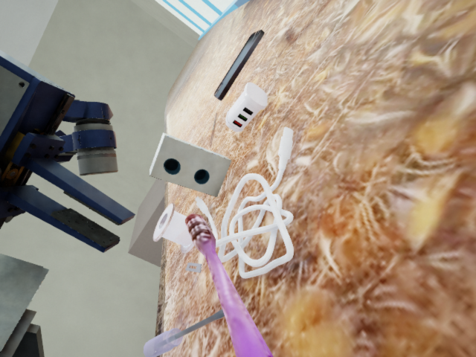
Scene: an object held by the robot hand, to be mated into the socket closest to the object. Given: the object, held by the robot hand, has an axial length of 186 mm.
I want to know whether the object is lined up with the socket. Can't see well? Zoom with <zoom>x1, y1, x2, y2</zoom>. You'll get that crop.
<zoom>120, 140, 270, 290</zoom>
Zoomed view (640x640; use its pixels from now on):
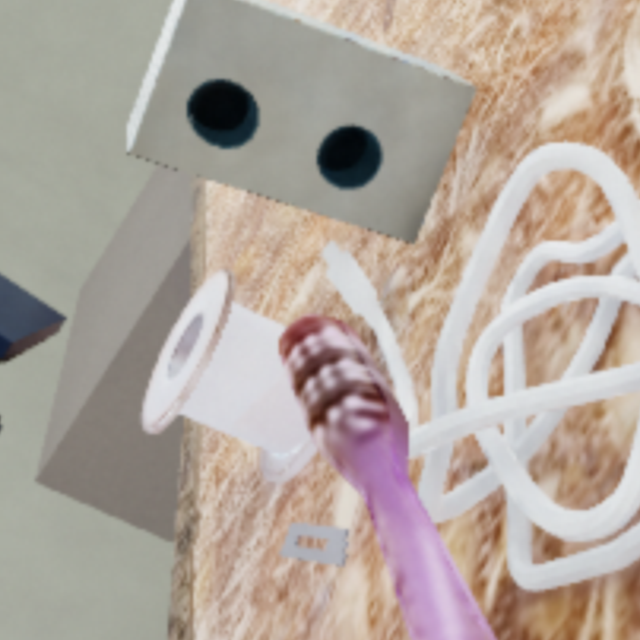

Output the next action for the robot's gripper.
Tilt the object's tail end 5° left and 13° up in the image, pivoting on its leading end. Move the object 3.7 mm up in the image. Then guide it straight in.
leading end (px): (313, 330)
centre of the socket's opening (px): (223, 114)
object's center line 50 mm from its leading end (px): (413, 554)
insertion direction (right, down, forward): [-0.31, -0.24, 0.92]
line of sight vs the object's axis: 37°
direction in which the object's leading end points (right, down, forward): [-0.38, -0.43, 0.82]

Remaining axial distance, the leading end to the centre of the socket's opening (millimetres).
Unclear from nearly end-on: roughly 141 to 175 mm. A side view would settle it.
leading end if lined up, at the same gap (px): (307, 309)
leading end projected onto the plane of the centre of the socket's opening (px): (227, 127)
